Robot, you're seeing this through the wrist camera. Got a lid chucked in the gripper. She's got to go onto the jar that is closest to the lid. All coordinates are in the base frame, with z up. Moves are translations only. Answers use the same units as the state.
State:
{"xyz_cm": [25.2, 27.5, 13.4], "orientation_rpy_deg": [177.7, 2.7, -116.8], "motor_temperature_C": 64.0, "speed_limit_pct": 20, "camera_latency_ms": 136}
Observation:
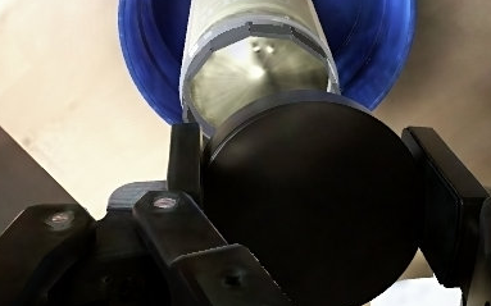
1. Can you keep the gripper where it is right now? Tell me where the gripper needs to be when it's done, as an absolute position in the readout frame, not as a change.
[25.2, 27.5, 13.4]
